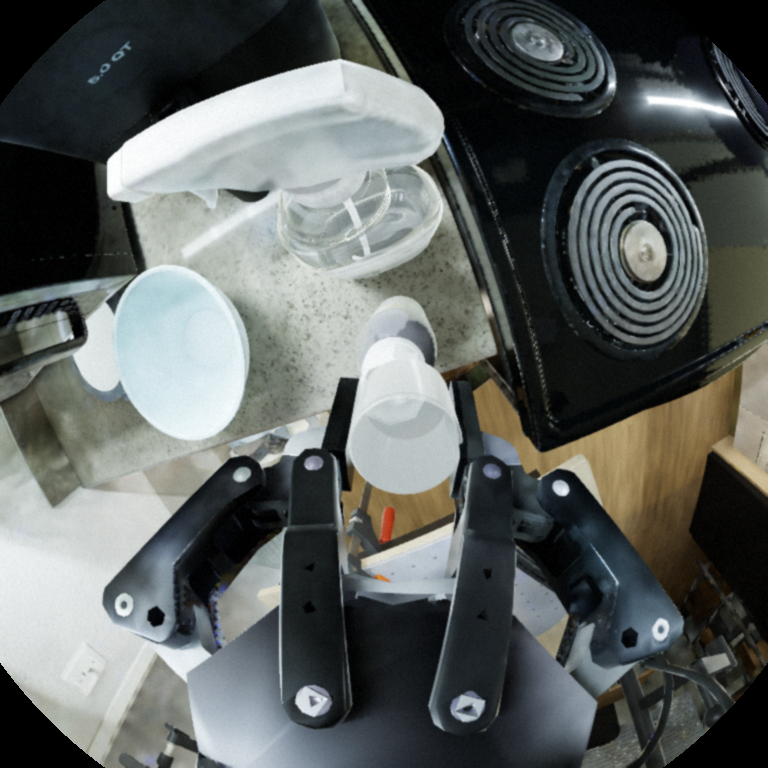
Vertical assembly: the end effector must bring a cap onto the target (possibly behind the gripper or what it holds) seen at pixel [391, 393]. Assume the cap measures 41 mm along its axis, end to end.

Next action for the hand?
Swing the cap's back end 3 deg away from the camera, pivoting on its leading end. Move the cap 6.0 mm left. Then push it straight on.
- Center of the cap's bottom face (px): (405, 401)
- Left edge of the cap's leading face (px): (361, 398)
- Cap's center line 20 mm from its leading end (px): (405, 420)
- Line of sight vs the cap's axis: 19 deg
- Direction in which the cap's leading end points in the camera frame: [0.07, -0.28, 0.96]
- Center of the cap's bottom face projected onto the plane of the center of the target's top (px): (405, 397)
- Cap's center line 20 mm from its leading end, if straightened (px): (404, 423)
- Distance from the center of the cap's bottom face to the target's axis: 6.2 mm
